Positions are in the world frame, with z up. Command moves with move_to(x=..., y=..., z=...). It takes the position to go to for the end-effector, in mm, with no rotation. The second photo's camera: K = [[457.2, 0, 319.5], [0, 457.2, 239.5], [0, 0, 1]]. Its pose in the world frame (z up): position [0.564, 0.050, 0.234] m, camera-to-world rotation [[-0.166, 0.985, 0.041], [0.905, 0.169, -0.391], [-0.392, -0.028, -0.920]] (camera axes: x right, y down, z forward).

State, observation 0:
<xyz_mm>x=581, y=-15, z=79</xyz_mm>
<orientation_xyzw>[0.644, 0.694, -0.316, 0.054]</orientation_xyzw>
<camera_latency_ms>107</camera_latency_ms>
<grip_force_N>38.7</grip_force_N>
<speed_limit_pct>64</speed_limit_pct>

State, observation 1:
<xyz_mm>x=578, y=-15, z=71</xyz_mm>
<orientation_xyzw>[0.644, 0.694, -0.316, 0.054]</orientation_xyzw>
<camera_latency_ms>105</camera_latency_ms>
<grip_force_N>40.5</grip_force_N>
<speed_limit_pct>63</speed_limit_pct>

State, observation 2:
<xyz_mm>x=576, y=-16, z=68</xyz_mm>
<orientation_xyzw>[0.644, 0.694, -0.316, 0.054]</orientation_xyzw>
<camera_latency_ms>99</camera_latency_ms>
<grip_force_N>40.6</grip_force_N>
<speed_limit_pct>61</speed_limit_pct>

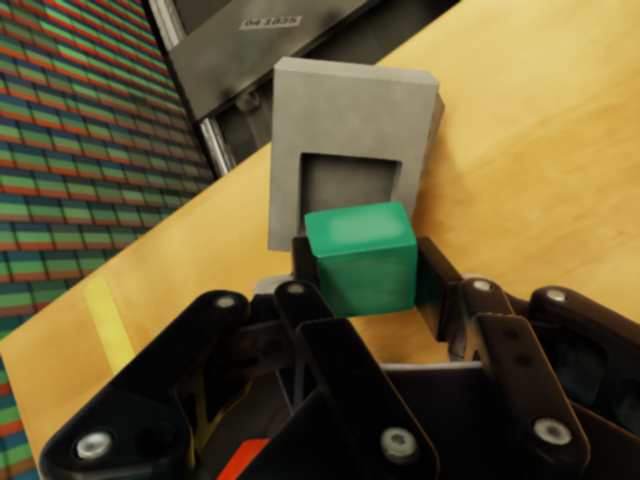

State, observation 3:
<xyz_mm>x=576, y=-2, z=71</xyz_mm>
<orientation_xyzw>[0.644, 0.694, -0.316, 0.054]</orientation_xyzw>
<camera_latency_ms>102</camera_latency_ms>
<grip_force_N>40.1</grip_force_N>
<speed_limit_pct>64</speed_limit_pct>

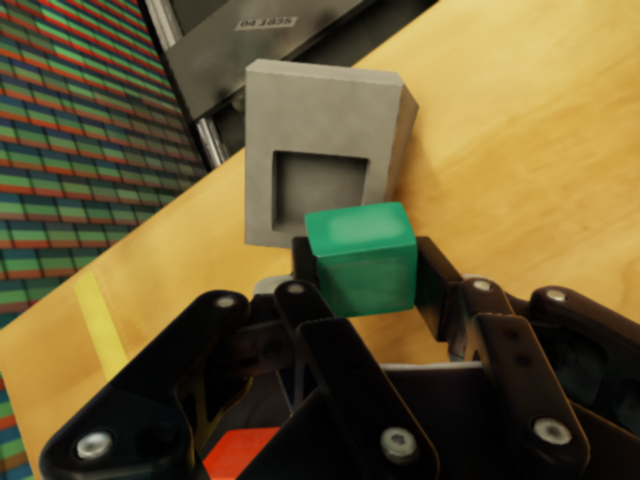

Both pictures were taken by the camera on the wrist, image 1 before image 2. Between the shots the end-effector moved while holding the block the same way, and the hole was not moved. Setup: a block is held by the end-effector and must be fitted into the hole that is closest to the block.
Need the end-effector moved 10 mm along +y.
move_to(x=576, y=8, z=71)
